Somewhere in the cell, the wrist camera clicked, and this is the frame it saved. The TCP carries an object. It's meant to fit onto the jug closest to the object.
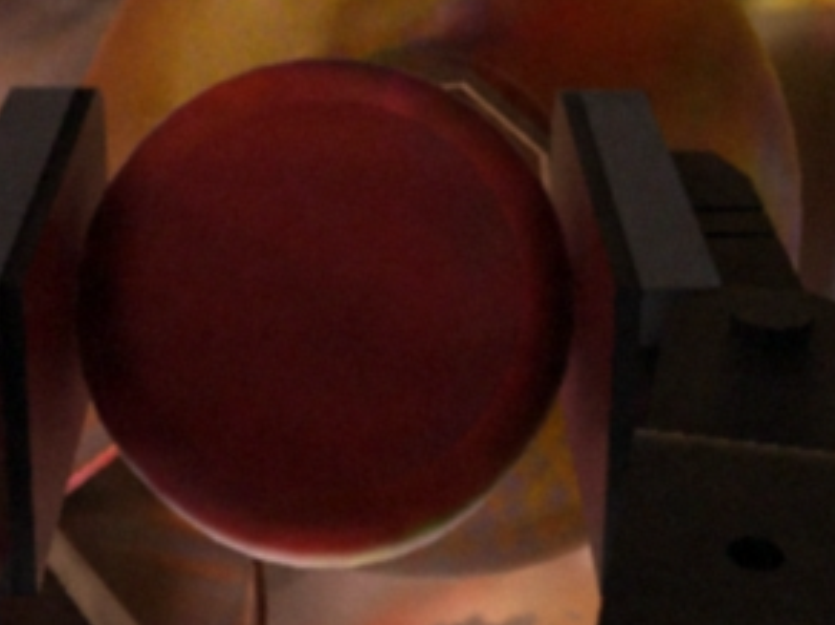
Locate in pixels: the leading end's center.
(327, 337)
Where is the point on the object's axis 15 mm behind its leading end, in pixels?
(327, 307)
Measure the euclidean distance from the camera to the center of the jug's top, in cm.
18.7 cm
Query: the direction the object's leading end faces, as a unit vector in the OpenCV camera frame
[-0.03, 0.33, 0.94]
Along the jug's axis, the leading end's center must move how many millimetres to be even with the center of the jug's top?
Unclear from nearly end-on: about 23 to 42 mm. A look from the side would settle it.
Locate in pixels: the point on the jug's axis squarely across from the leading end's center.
(412, 233)
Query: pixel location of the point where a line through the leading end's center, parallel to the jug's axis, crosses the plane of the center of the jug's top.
(344, 310)
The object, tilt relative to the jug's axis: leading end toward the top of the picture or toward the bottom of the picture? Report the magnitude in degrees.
13.8° down
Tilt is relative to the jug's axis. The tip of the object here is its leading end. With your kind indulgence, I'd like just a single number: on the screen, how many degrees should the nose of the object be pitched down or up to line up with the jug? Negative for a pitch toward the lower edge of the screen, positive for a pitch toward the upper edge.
+13.8°
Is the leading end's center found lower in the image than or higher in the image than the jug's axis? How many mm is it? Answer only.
8.3 mm lower
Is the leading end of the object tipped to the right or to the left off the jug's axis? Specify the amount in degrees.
3.5° left
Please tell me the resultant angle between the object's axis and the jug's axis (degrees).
14.3
